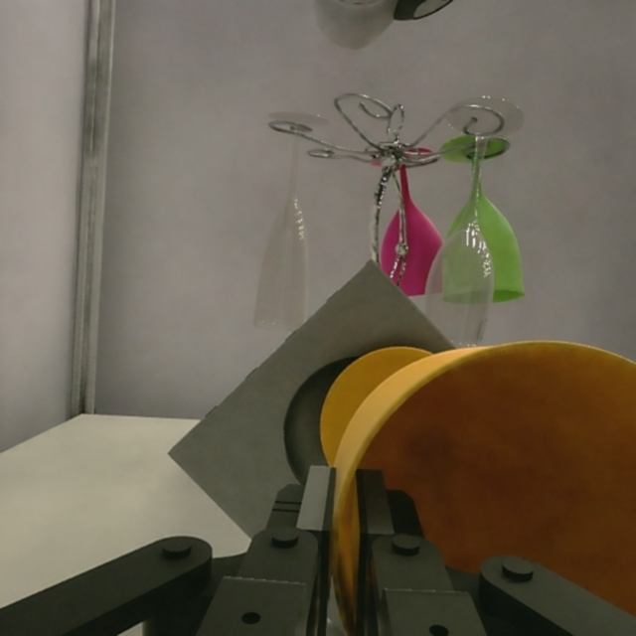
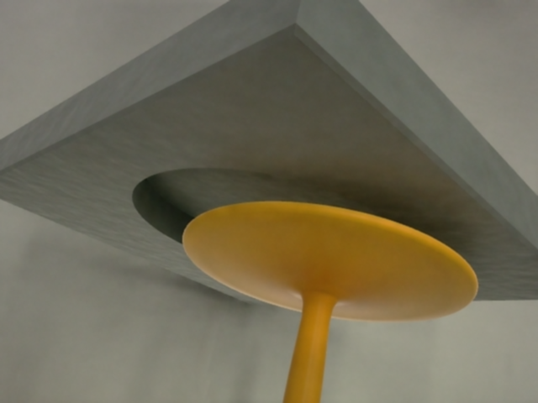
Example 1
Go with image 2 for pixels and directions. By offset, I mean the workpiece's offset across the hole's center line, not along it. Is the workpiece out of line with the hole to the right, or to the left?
right
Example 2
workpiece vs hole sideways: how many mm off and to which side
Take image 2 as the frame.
17.2 mm, right
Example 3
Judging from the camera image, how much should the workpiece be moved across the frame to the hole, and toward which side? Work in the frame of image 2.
17.2 mm toward the left
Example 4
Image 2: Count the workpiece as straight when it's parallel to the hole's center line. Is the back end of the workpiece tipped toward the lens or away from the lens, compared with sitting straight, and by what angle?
Toward the lens, 3°
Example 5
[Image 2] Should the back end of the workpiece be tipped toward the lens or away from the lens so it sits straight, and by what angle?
Away from the lens, 3°
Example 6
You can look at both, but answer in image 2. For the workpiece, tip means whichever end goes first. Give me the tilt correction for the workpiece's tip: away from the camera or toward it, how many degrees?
Toward the camera, 3°
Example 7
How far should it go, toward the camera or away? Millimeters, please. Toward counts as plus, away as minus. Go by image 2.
-5.7 mm
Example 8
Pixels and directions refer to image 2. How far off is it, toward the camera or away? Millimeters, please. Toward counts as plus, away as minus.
+5.7 mm
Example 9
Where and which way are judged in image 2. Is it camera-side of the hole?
Yes.
